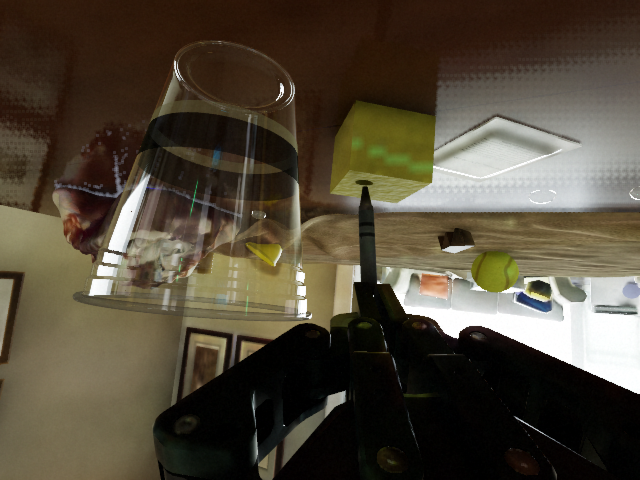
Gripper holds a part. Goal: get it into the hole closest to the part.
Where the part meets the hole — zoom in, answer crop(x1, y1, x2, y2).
crop(320, 150, 420, 250)
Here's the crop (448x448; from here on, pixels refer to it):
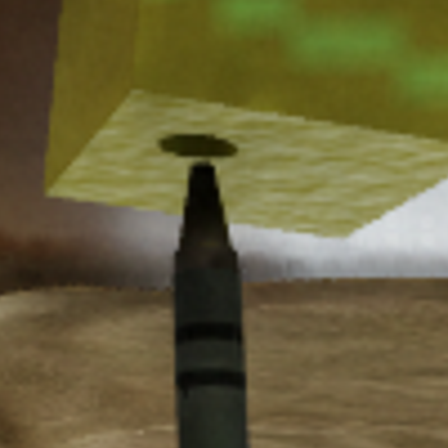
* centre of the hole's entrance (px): (197, 147)
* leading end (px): (202, 162)
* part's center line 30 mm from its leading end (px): (211, 400)
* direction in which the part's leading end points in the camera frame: [0.00, -0.95, 0.30]
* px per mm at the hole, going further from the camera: 2.6
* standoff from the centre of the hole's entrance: 2 mm
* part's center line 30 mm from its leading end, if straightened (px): (181, 408)
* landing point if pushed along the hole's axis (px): (203, 143)
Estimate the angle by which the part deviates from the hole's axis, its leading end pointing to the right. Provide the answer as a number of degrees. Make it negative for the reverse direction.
-6
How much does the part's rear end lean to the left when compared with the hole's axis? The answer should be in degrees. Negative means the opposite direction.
-6
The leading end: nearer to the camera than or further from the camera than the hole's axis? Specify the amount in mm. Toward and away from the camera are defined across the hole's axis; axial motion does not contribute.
nearer, 2 mm
